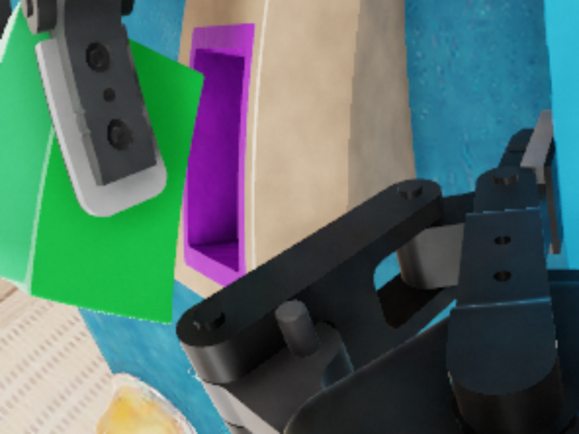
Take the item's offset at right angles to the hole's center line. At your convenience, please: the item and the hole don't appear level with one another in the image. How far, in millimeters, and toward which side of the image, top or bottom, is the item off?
Toward the bottom, 12.0 mm

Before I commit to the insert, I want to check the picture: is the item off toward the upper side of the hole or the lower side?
It's off toward the lower side in the picture.

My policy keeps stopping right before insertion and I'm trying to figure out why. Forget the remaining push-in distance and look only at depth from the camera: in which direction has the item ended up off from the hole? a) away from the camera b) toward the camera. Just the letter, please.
b

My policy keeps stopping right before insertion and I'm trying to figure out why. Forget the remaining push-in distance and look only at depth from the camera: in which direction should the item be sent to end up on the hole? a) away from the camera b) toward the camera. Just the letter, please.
a

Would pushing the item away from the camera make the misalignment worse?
No

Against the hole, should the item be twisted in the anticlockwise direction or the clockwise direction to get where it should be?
clockwise

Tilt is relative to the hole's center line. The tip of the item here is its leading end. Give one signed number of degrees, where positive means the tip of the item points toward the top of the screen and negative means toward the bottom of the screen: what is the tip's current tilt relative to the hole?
-15

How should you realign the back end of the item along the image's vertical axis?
Tilt it down
